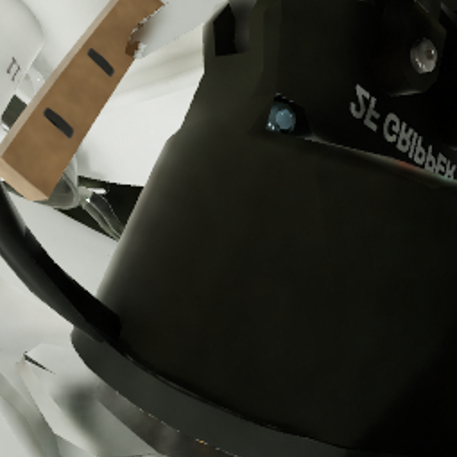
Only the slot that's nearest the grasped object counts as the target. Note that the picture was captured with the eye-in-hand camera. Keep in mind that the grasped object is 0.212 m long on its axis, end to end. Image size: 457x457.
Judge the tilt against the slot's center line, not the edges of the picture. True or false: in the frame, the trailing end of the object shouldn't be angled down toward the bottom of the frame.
False
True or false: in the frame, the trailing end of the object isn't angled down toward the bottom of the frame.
True
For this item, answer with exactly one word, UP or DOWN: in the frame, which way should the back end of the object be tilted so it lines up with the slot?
DOWN
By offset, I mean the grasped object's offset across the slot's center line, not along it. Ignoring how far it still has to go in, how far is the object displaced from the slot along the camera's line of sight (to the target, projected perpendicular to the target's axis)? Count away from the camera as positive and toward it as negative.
+2 mm
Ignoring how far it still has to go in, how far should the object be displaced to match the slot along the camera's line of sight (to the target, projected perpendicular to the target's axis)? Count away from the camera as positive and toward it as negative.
-2 mm
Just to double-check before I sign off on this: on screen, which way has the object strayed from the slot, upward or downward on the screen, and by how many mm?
Downward, 3 mm
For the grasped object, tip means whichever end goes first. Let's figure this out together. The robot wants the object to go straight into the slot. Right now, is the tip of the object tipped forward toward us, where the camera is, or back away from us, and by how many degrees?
Forward toward us, 4.4 degrees.
